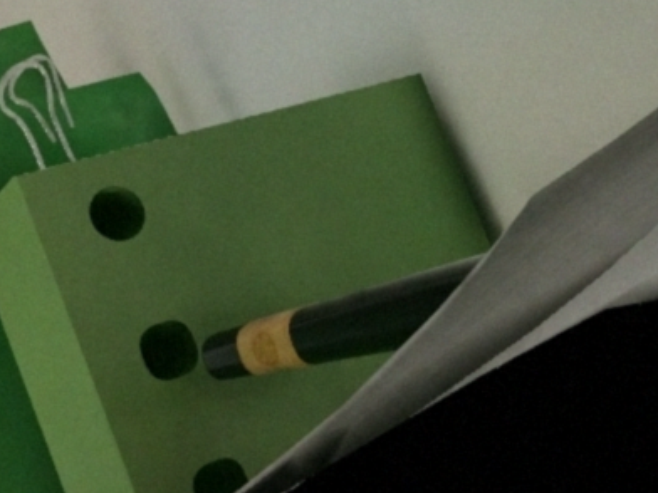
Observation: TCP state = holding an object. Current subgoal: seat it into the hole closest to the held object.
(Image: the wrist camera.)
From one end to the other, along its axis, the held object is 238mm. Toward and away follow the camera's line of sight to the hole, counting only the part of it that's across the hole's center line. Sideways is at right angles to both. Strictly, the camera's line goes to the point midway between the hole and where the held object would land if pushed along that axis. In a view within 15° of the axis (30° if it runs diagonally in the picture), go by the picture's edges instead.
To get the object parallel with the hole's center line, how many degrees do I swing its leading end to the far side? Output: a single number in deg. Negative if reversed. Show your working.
Leading end at (224, 355)
50 mm back along its center line: (360, 323)
If it were straight, that would be at (399, 271)
The difference has a component of 54.8 px to the near side
At about 7.77 px/mm, that's 54.8 / 7.77 = 7.1 mm
Its tail end leans asin(7.1 / 50) = 8° that way, so its leading end points to the far side
Final answer: -8

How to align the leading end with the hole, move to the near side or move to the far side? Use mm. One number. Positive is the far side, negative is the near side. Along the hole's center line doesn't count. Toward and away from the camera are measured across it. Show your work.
Leading end at (224, 355), hole at (169, 350)
Gap along the axis ≈ 8.7 mm
Pushed straight in, it lands at (201, 366)
Its miss has a component of 21.4 px to the far side
Scale that way ≈ 6.44 px/mm
Offset = 21.4 / 6.44 = 3.3 mm
Final answer: -3.3

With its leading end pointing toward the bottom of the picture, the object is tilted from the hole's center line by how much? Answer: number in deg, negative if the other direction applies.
-3
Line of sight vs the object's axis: 17°
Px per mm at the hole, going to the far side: 6.5
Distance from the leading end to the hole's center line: 5.4 mm
